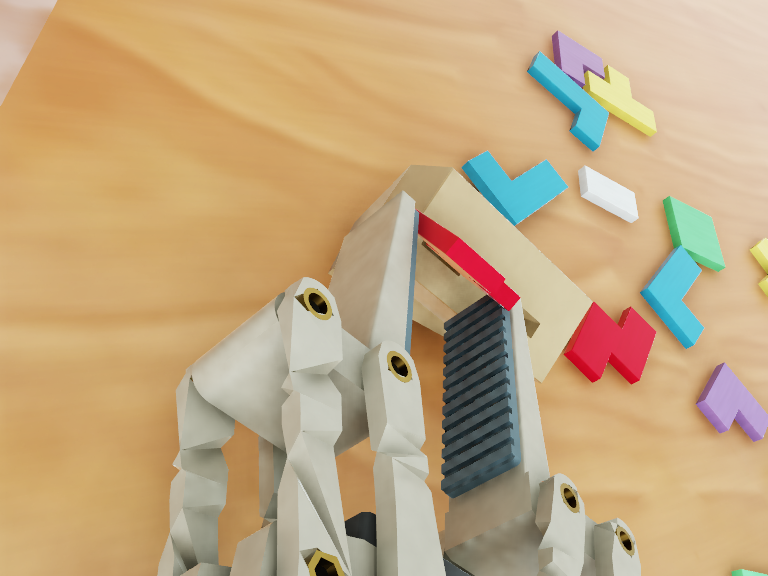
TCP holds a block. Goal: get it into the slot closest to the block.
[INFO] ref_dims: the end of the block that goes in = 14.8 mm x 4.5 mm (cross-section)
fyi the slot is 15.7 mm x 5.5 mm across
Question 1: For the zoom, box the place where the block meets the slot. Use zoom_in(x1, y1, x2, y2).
zoom_in(410, 130, 660, 380)
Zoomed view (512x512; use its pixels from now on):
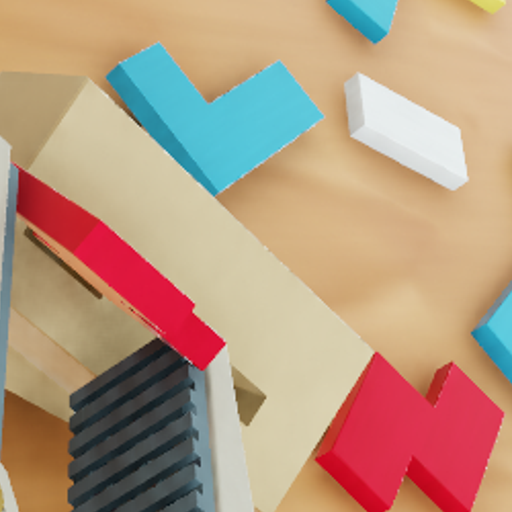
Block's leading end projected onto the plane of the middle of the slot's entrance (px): (73, 252)
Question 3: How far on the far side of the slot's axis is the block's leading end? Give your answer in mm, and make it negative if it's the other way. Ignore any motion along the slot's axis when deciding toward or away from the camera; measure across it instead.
0
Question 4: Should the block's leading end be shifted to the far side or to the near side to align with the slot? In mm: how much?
0 mm
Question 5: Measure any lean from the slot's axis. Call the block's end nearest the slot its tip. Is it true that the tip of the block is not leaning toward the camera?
Yes
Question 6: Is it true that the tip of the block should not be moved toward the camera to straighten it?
No
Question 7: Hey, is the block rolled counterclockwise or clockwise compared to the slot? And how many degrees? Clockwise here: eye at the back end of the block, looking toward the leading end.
Clockwise, 1 deg
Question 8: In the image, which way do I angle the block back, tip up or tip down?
Tip down
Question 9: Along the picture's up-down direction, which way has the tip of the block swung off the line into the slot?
Upward
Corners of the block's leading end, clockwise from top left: (54, 207), (131, 274), (109, 299), (32, 233)
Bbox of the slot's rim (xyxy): [22, 199, 122, 300]
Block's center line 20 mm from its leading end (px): (140, 297)
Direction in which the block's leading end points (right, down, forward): [-0.27, -0.30, 0.92]
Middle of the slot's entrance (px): (73, 250)
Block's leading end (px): (82, 254)
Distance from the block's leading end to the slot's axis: 0 mm
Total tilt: 14 deg
